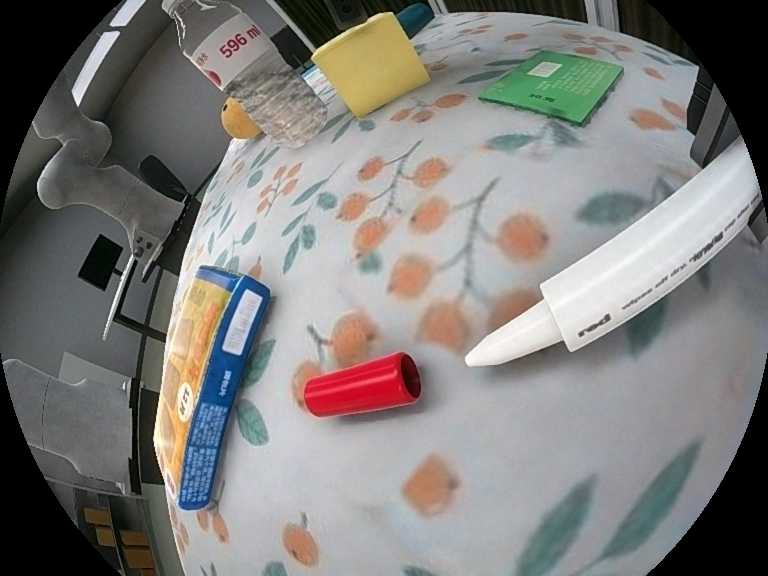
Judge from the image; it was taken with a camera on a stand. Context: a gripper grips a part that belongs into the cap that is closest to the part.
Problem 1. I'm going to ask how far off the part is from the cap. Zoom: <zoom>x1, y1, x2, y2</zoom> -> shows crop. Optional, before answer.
<zoom>330, 240, 550, 460</zoom>
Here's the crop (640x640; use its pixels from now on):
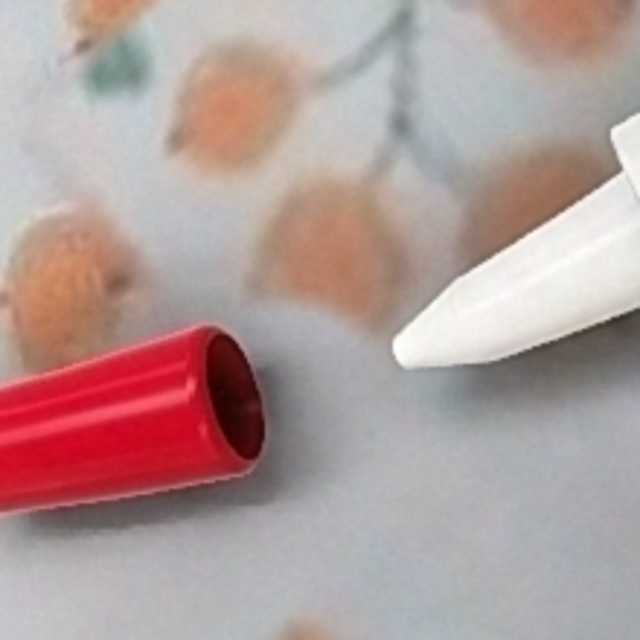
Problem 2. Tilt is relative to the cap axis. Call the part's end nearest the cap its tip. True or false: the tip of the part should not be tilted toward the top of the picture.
False
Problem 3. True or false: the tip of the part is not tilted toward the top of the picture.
True
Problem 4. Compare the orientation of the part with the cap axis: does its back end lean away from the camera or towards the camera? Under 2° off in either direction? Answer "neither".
Towards
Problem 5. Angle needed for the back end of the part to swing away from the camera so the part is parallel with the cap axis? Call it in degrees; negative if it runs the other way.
15
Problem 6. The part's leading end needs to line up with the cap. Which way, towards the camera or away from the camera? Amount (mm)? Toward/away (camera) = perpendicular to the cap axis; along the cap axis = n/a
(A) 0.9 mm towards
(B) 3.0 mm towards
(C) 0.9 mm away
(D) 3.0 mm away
D
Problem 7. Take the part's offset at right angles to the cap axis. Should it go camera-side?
No.
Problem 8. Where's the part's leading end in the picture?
(400, 353)
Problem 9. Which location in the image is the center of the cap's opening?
(236, 396)
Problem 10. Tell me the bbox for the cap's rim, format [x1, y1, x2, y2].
[205, 333, 264, 460]
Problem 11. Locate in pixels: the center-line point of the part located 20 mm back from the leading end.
(595, 260)
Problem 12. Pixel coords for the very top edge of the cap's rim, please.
(219, 332)
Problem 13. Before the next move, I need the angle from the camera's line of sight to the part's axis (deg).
66°
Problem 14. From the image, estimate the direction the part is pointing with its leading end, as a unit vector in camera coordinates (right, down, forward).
[-0.69, 0.49, 0.53]
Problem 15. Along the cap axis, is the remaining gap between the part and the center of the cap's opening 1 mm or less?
No
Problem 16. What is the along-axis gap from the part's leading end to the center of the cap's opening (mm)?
17.9 mm
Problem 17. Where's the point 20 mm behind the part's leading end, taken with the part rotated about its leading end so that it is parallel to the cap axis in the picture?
(603, 279)
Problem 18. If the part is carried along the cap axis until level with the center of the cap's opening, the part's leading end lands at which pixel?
(227, 404)
